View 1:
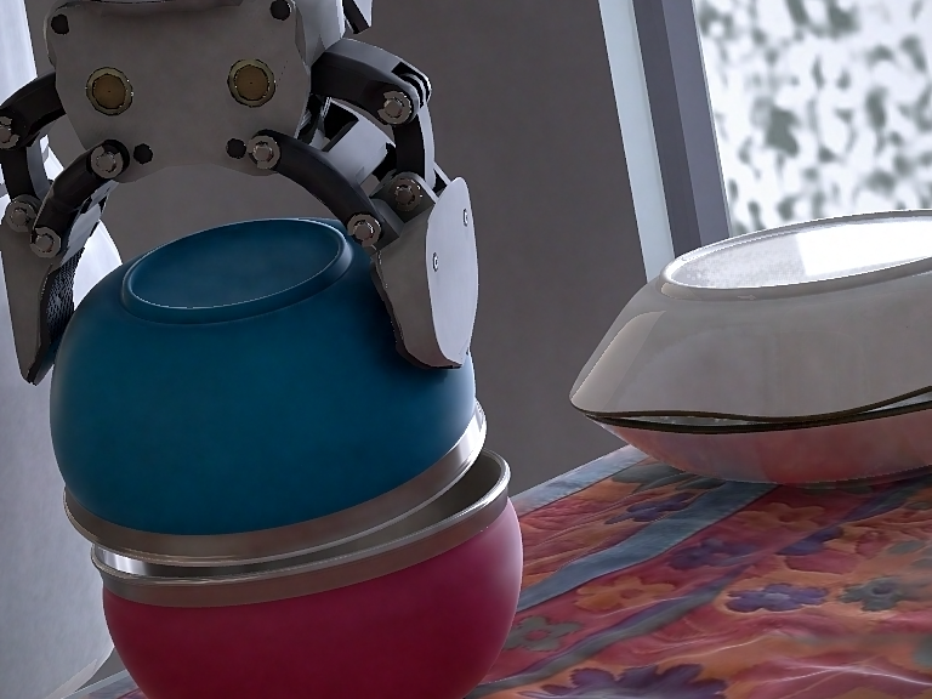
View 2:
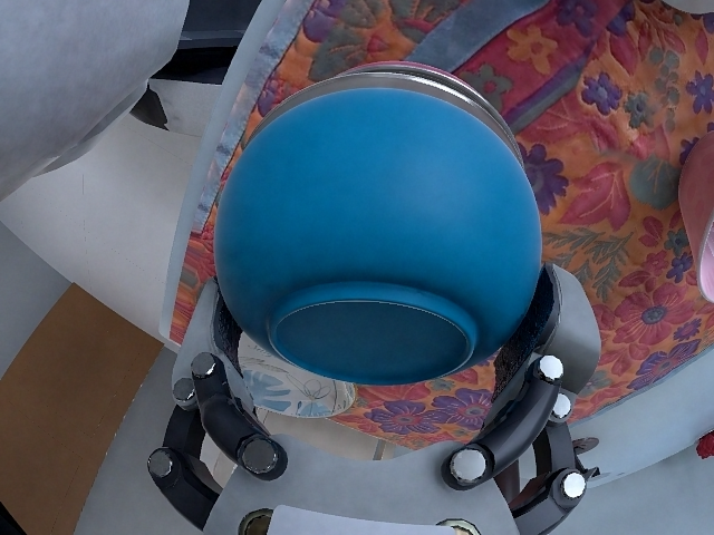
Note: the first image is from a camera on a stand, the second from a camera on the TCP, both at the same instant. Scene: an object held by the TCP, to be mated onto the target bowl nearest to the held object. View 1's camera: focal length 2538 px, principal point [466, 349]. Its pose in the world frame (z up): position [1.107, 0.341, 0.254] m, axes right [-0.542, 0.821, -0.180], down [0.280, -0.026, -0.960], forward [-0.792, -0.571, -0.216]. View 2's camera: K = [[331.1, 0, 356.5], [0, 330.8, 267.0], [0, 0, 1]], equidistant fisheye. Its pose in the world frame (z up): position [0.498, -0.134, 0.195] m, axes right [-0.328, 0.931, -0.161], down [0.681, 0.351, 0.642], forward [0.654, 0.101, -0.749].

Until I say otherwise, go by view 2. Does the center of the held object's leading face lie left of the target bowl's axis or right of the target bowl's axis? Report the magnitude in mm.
left, 5 mm

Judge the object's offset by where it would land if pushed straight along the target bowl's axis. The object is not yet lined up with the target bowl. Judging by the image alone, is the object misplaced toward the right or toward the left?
Toward the left

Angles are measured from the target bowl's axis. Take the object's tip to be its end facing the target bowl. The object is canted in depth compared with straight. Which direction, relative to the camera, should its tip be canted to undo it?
Away from the camera

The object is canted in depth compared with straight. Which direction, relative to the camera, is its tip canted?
Toward the camera

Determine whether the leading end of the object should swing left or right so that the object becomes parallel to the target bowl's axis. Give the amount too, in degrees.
right, 5°

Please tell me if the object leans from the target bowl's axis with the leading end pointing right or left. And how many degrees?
left, 5°
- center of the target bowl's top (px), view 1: [299, 504]
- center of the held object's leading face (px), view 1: [275, 459]
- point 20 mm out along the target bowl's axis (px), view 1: [286, 438]
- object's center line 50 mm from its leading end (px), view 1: [242, 301]
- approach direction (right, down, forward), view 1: [0.18, 0.96, 0.22]
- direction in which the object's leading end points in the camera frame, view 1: [0.15, 0.90, 0.41]
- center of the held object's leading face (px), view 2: [379, 214]
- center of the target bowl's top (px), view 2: [393, 201]
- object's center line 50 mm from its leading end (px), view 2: [372, 320]
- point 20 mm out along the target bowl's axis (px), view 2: [389, 225]
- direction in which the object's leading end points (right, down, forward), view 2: [0.09, -0.78, 0.62]
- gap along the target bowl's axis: 14 mm
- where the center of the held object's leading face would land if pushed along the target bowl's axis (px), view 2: [382, 199]
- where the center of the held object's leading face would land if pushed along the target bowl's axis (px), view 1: [285, 505]

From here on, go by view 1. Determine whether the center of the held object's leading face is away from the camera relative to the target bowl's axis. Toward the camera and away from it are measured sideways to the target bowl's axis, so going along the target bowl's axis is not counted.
yes

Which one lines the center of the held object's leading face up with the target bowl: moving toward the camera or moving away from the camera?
toward

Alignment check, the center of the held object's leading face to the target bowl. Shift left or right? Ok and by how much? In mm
right, 4 mm

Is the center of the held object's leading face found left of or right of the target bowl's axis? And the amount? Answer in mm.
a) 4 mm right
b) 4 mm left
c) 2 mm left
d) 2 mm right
b
